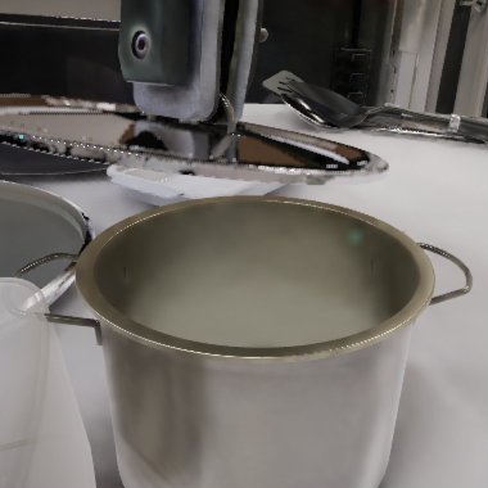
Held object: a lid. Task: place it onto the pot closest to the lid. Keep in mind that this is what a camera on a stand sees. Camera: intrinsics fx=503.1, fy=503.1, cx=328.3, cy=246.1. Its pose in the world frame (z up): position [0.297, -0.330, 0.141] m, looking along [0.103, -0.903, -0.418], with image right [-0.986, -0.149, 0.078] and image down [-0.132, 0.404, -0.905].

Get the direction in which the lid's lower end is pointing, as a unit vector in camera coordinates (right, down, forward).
[-0.17, 0.95, 0.28]
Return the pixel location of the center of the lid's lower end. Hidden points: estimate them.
[187, 140]
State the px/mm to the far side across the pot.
1.5
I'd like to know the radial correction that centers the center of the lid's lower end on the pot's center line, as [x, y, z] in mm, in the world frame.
[-17.6, -9.4, 0.0]
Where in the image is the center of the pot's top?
[263, 251]
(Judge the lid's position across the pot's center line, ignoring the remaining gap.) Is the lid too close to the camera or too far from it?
Too close
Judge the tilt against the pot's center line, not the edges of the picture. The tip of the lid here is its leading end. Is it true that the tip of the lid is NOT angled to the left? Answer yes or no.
no
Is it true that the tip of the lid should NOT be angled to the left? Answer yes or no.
yes
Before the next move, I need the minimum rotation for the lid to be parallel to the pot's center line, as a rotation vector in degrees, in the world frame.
[-9, 4, 0]
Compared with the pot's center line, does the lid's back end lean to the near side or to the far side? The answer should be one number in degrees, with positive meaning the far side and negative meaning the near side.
7
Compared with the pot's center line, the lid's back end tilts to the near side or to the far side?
Far side
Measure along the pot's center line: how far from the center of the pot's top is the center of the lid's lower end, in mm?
32 mm
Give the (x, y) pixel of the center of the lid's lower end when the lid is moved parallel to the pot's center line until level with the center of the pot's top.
[192, 257]
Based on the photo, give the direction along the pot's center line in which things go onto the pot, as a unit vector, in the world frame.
[0.00, 0.00, -1.00]
